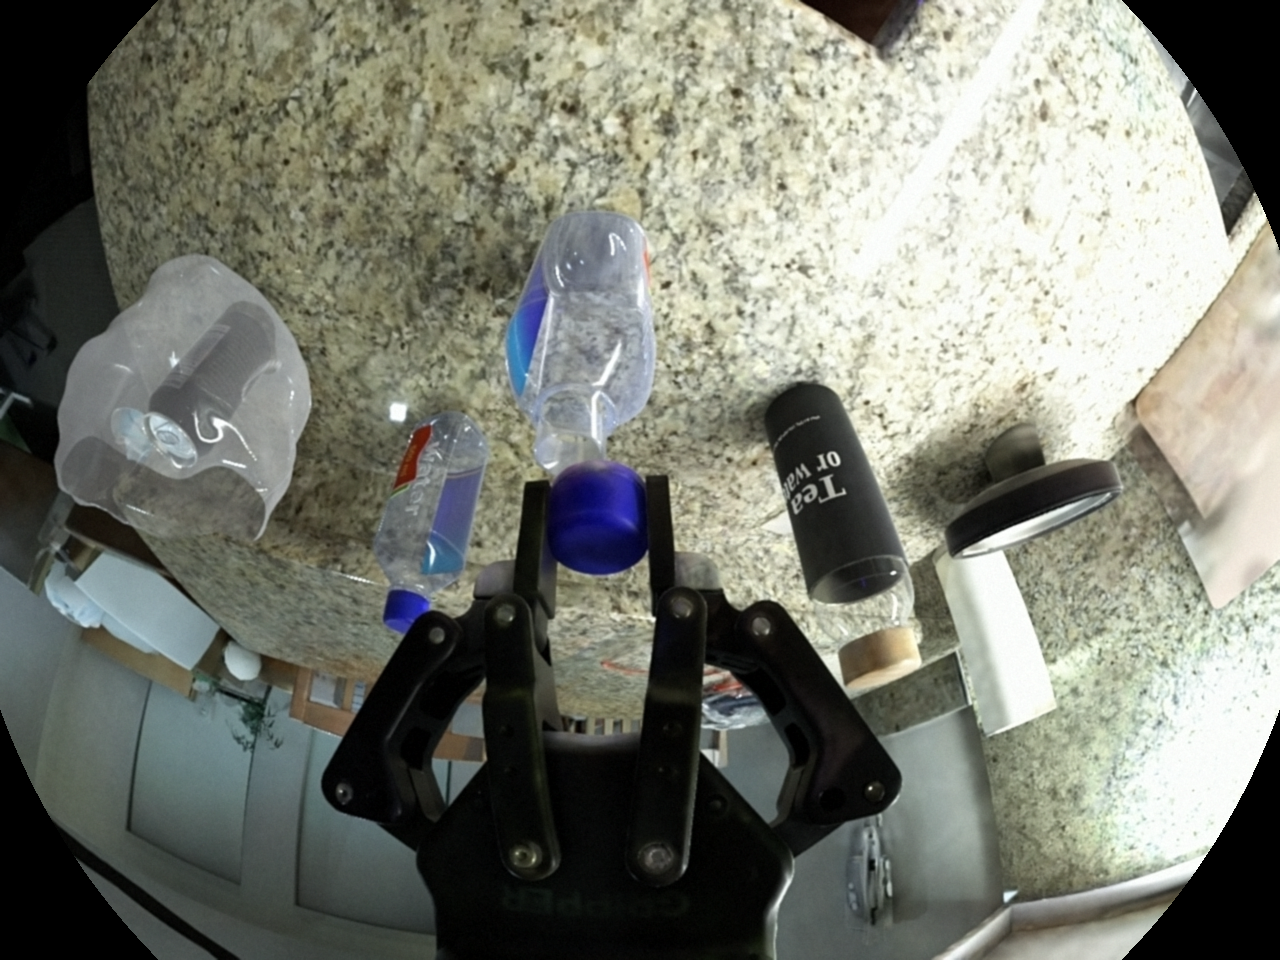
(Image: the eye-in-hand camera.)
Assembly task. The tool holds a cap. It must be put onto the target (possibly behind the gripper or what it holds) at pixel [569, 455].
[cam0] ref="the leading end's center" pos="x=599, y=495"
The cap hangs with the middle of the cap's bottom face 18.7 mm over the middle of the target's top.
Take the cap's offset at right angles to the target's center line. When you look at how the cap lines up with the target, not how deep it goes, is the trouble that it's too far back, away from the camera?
No
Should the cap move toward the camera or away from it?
away
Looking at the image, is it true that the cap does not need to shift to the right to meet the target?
Yes
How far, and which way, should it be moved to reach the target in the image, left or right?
10.6 mm left
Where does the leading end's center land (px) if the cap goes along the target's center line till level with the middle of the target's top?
x=600, y=452
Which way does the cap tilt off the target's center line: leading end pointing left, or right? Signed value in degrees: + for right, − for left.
0.8
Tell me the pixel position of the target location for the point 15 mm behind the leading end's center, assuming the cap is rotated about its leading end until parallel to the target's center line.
x=598, y=535
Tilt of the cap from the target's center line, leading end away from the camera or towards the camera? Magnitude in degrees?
5.6° away
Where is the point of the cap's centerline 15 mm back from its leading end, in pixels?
x=597, y=532
